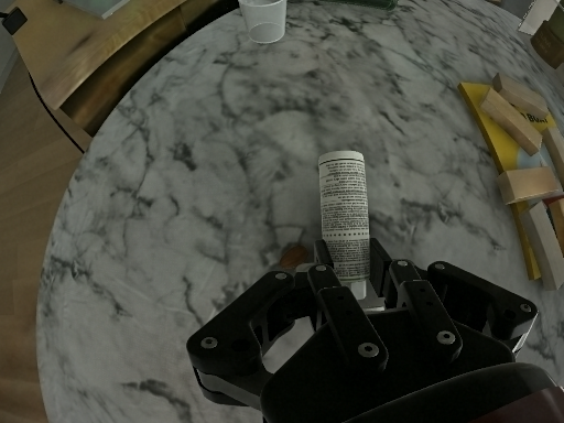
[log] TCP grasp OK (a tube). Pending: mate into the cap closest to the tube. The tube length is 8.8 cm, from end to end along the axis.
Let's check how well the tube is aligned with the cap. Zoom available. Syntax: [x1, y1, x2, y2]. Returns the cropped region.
[250, 170, 440, 360]
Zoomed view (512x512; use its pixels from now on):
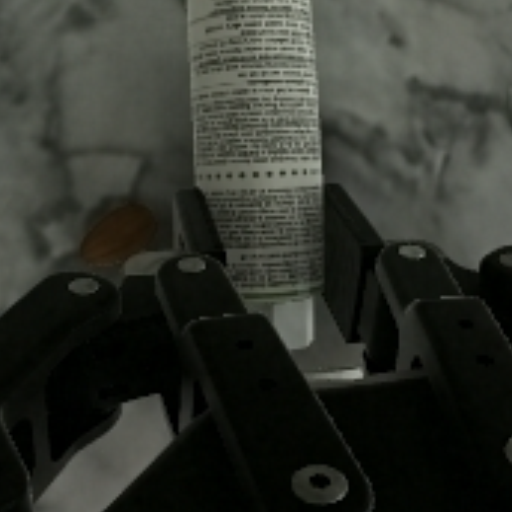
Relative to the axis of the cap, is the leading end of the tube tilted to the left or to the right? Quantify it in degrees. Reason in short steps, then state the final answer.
Leading end at (263, 342)
50 mm back along its center line: (256, 125)
If it were straight, that would be at (247, 134)
The difference has a component of 11.1 px to the right
At about 4.23 px/mm, that's 11.1 / 4.23 = 2.6 mm
Its rear end leans asin(2.6 / 50) = 3° that way, so its leading end points to the left
=> Left, 3°
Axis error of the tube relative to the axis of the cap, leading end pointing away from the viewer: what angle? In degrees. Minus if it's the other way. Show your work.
If it were straight, the tube would be seen about 90° from end-on
It's seen about 77° from end-on
Its rear end leans 90 - 77 = 13° toward the viewer, so its leading end points away from the viewer
=> 13
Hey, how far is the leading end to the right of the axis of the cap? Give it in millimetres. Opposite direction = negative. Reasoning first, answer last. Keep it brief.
Leading end at (263, 342), cap at (304, 372)
Gap along the axis ≈ 7.7 mm
Pushed straight in, it lands at (264, 375)
Its miss has a component of 40.0 px to the left
Scale that way ≈ 4.39 px/mm
Offset = 40.0 / 4.39 = 9.1 mm
=> -9.1
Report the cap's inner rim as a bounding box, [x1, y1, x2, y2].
[249, 366, 359, 377]
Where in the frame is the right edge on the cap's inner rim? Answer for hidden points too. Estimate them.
(359, 366)
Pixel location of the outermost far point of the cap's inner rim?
(303, 370)
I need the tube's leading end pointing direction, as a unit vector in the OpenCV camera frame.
[0.03, 0.99, -0.09]
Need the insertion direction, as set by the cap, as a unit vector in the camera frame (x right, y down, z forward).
[0.03, 0.95, -0.32]
